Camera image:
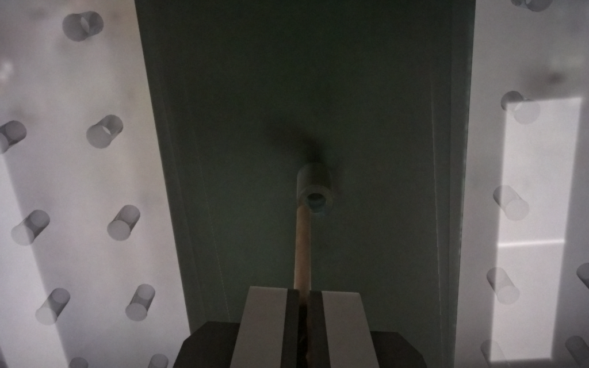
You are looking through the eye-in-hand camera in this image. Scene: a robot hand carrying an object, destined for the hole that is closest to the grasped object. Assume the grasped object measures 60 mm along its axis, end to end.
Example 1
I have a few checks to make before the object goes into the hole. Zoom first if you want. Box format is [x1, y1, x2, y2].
[170, 130, 390, 350]
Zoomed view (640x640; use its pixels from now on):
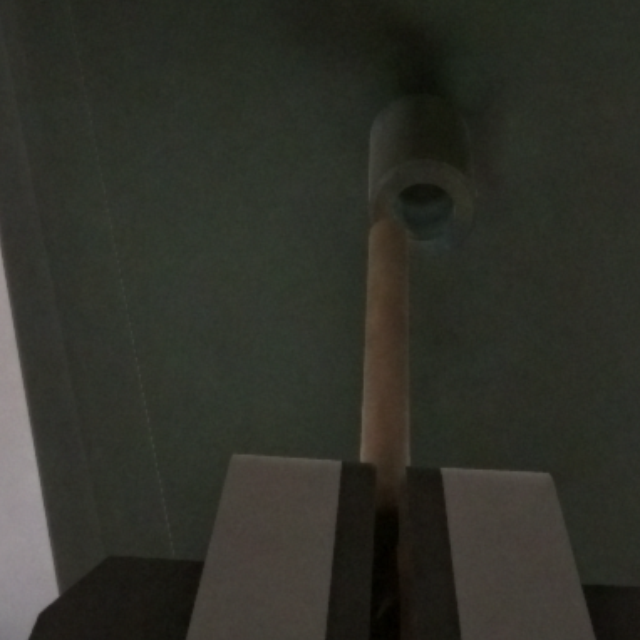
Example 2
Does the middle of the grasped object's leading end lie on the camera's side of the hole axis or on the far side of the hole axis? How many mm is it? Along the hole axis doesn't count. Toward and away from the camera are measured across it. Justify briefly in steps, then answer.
Leading end at (388, 233), hole at (423, 212)
Gap along the axis ≈ 12.1 mm
Pushed straight in, it lands at (388, 161)
Its miss has a component of 52.2 px towards the camera
Scale that way ≈ 12.77 px/mm
Offset = 52.2 / 12.77 = 4.1 mm
=> camera's side, 4.1 mm
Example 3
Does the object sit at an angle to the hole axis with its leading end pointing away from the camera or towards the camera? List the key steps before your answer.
If it were straight, the object would be seen about 25° from end-on
It's seen about 31° from end-on
Its rear end leans 31 - 25 = 6° away from the camera, so its leading end points towards the camera
=> towards
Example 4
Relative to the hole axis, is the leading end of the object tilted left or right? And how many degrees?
right, 1°
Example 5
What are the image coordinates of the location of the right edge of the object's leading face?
(408, 233)
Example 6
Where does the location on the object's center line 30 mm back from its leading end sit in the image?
(383, 557)
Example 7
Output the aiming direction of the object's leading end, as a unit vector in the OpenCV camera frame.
[0.02, -0.47, 0.88]
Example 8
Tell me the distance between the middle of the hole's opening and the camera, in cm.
11.3 cm
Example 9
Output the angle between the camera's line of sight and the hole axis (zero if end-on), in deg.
25°
